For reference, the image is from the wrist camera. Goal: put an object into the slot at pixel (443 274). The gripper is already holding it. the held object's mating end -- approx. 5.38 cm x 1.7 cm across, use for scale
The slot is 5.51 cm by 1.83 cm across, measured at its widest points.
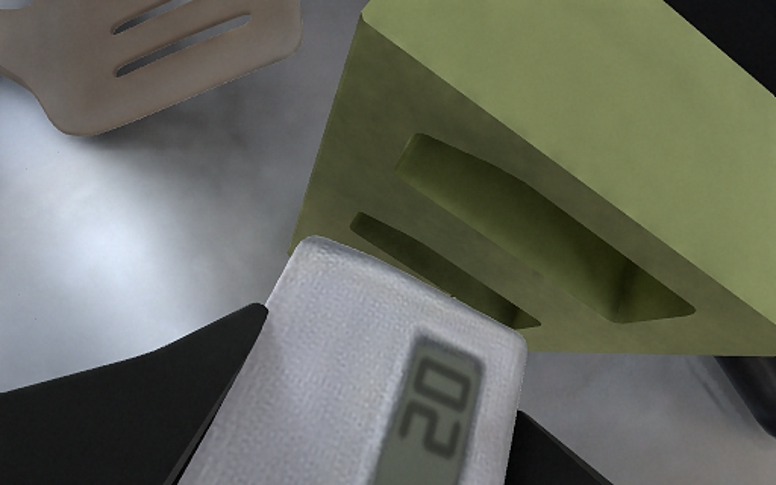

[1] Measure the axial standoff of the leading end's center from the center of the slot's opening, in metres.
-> 0.0113 m
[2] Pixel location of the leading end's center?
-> [416, 291]
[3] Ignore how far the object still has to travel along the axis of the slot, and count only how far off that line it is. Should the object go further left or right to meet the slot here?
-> right
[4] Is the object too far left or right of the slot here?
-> left
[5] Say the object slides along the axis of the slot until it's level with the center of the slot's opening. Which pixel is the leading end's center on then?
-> [437, 249]
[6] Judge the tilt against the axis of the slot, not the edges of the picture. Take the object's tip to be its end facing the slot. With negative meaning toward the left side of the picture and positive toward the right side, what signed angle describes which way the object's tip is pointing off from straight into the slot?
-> -7°
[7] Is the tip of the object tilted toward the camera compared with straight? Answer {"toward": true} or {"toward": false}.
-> {"toward": false}
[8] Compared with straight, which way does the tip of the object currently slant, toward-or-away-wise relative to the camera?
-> Away from the camera
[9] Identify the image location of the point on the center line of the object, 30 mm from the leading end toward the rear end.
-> [365, 438]
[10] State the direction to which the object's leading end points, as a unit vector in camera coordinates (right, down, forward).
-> [0.34, -0.83, 0.45]
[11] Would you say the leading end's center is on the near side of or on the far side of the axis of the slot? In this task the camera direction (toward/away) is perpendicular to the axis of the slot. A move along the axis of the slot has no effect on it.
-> Near side
